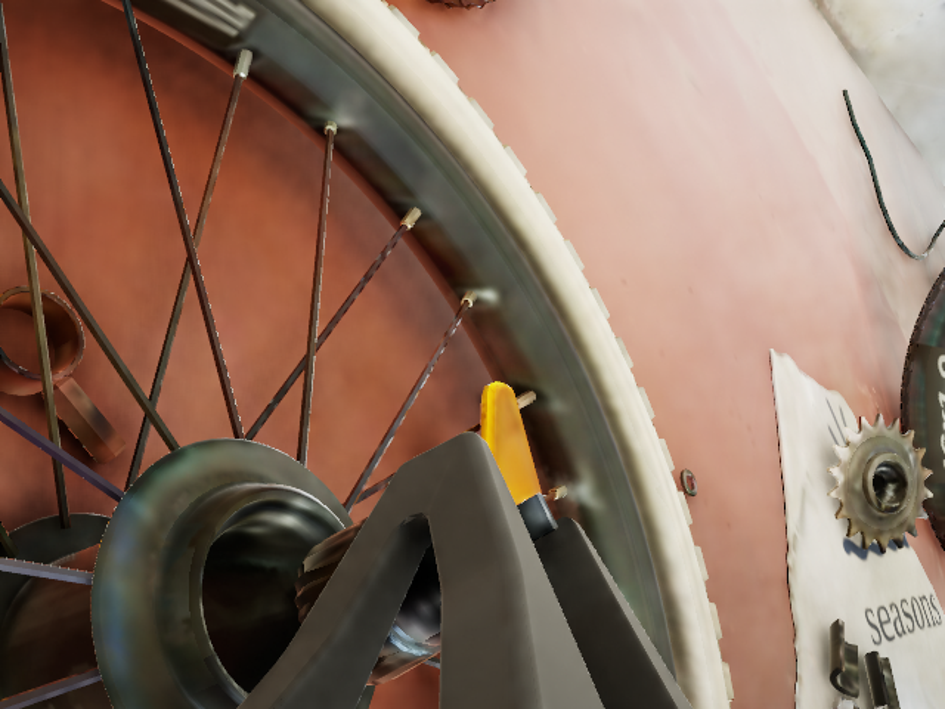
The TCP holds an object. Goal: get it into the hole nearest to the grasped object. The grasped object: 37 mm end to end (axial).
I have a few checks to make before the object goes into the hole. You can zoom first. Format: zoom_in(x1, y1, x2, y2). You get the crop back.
zoom_in(150, 119, 740, 709)
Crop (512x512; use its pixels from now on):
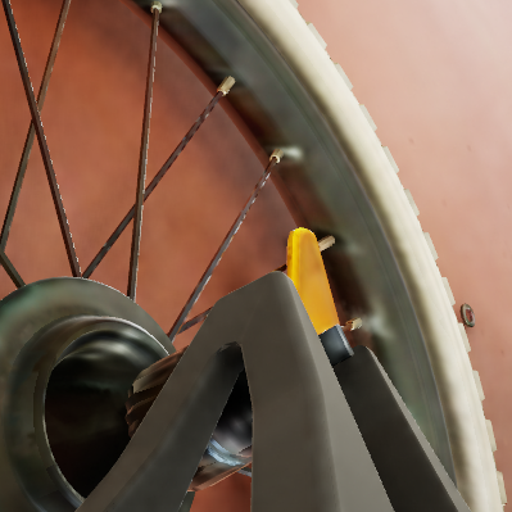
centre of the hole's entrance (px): (122, 416)
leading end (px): (166, 432)
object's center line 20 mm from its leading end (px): (250, 385)
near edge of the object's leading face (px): (126, 442)
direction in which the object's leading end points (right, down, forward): [-0.78, 0.50, 0.38]
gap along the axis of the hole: 8.0 mm
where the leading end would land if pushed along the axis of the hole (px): (137, 440)
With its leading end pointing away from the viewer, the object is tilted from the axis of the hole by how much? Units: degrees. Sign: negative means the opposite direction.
-8.8
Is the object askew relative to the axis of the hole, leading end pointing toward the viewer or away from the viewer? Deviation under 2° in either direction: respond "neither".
toward
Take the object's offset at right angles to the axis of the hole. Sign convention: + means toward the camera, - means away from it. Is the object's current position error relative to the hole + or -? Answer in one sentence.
The error is -.
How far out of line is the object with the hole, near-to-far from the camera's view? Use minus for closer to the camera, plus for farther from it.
+2.0 mm
